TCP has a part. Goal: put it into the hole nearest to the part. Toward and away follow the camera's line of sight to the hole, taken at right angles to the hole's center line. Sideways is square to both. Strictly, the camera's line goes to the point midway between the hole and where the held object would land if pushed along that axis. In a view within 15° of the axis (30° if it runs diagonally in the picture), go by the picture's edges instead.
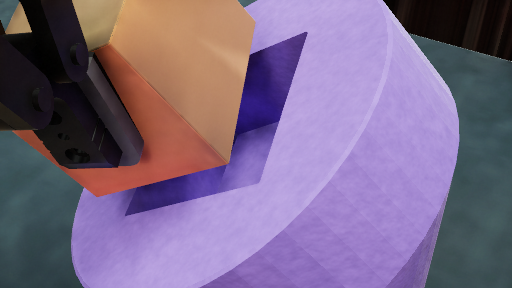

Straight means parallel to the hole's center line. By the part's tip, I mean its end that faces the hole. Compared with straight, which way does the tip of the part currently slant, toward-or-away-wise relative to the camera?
Away from the camera
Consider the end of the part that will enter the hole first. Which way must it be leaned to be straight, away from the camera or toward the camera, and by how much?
Toward the camera, 8.2°
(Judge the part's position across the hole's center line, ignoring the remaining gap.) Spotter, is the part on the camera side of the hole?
No
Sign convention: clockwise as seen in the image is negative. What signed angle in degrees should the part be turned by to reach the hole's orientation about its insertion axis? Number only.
-4.1
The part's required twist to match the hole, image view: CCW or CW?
CW
